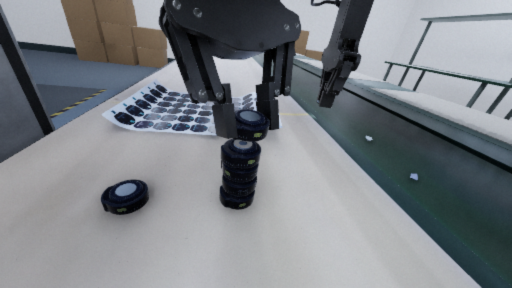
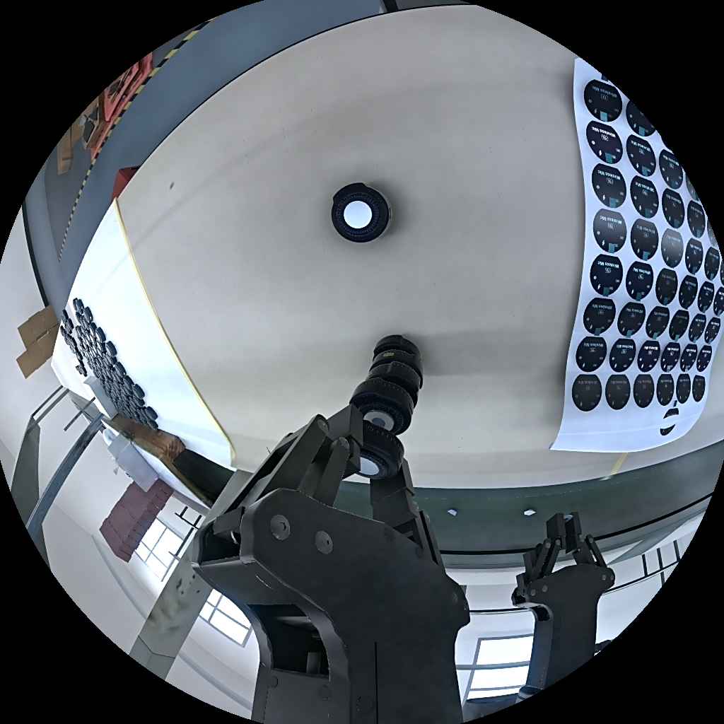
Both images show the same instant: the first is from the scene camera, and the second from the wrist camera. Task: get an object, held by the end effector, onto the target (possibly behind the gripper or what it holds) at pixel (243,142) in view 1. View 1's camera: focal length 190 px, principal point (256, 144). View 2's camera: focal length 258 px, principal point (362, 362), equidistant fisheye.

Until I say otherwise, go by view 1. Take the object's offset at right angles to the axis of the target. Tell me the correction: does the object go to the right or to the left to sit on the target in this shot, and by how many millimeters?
To the left, 2 millimeters

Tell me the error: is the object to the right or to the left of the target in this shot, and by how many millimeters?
To the right, 2 millimeters

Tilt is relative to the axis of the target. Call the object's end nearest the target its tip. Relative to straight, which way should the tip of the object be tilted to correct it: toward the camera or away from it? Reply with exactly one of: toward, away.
toward

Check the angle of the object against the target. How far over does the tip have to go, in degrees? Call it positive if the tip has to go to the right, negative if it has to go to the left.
+3°

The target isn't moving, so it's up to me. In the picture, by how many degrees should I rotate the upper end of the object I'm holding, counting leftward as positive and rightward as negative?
3°

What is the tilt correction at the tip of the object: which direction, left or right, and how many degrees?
Right, 3°
